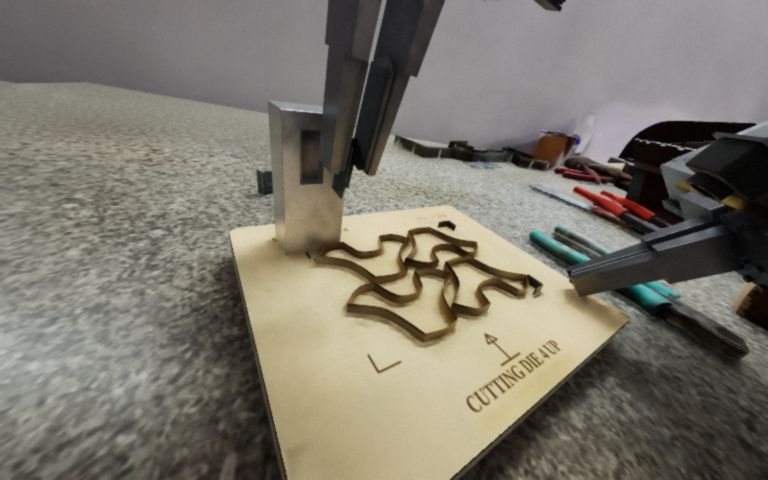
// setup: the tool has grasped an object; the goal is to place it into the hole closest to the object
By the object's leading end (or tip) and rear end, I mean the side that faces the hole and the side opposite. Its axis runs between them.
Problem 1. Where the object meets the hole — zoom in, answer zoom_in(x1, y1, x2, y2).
zoom_in(270, 100, 390, 220)
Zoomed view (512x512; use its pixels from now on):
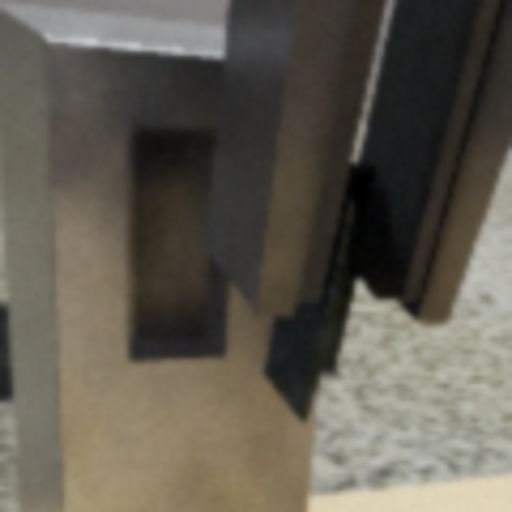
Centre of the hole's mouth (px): (181, 249)
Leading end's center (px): (318, 270)
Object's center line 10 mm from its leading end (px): (356, 310)
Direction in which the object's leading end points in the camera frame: [-0.50, -0.61, 0.62]
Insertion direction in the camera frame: [-0.54, -0.51, 0.67]
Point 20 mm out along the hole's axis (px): (245, 304)
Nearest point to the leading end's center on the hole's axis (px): (247, 306)
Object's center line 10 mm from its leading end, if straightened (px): (359, 300)
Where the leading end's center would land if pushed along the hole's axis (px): (246, 218)
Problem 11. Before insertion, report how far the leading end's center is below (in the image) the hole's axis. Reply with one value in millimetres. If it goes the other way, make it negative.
-2.2
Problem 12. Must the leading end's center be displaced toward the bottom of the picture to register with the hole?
Yes
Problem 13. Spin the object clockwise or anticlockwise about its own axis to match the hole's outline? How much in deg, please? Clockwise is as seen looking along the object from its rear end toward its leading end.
Anticlockwise, 4 degrees
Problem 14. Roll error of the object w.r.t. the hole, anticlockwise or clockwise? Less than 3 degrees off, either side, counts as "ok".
Clockwise
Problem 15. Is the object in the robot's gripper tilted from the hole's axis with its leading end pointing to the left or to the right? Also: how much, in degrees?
Right, 2 degrees
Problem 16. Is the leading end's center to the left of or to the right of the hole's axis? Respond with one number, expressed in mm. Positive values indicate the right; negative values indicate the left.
8.8
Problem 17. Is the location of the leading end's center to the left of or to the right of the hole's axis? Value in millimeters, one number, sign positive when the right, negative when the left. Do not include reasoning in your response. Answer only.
8.8
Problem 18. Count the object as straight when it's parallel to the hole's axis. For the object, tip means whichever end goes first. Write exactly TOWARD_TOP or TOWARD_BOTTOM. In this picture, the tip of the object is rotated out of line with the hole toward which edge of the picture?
TOWARD_TOP
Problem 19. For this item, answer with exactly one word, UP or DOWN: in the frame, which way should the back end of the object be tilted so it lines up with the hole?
UP
